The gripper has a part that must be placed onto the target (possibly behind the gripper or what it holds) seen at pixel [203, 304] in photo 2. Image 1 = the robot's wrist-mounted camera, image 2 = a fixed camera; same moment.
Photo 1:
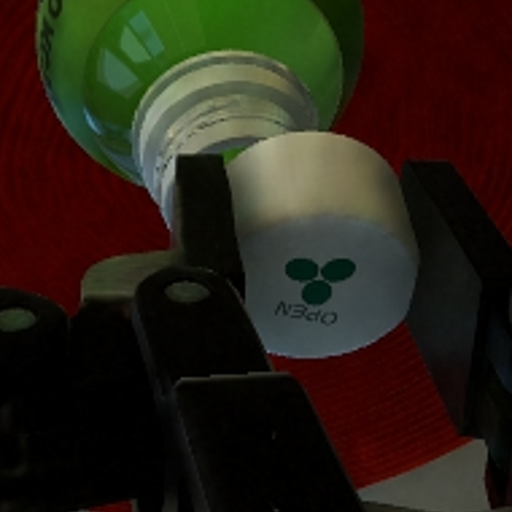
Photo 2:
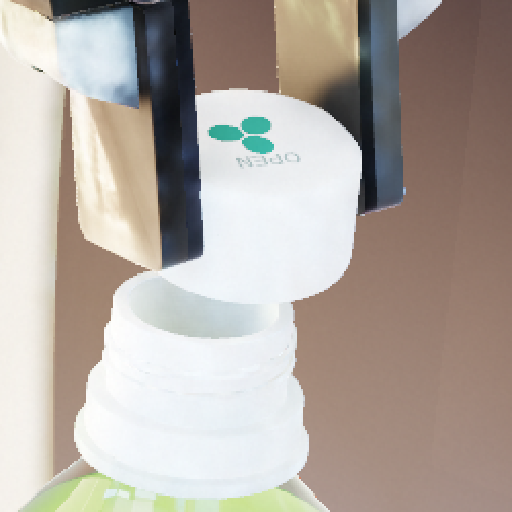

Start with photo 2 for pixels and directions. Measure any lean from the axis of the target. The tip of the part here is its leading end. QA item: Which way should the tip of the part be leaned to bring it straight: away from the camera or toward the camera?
The tip should be leaned 7° toward the camera.
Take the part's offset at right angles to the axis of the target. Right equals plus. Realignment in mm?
-4.7 mm
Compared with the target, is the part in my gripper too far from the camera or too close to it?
It's too far from the camera.
